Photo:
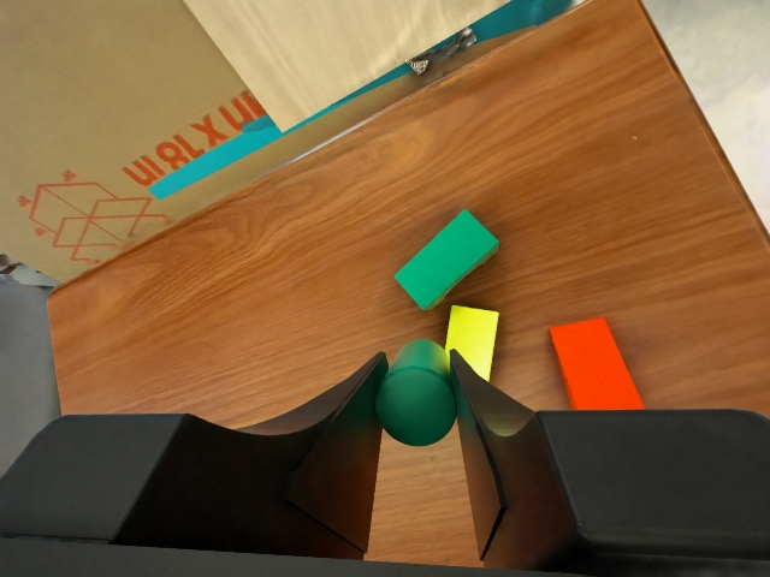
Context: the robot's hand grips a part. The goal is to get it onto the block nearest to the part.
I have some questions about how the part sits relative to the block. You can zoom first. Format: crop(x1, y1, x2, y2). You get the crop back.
crop(350, 260, 560, 470)
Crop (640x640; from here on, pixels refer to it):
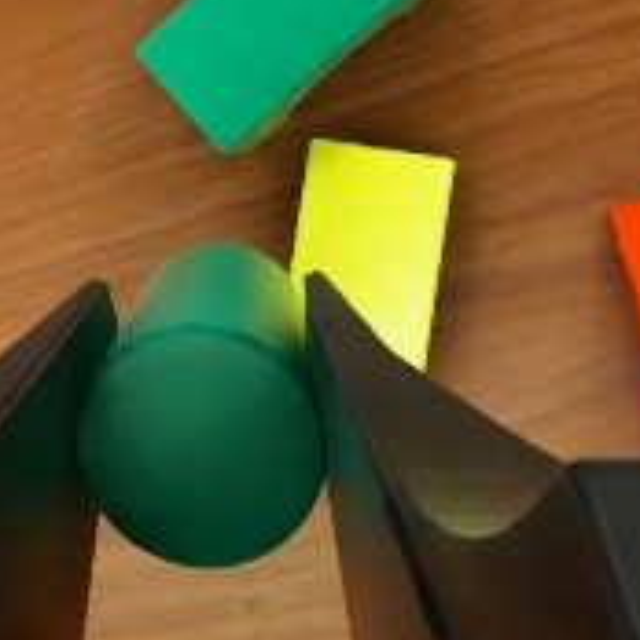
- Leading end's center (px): (221, 322)
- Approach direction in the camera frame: [0.32, 0.06, 0.95]
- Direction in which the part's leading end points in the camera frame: [0.15, -0.03, 0.99]
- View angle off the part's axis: 15°
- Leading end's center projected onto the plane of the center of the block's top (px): (250, 298)
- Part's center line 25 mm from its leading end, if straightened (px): (188, 349)

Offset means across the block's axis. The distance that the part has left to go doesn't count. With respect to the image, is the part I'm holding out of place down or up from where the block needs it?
down

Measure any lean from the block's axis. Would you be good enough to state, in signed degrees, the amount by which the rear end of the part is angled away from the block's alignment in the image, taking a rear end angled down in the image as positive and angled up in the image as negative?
+5°
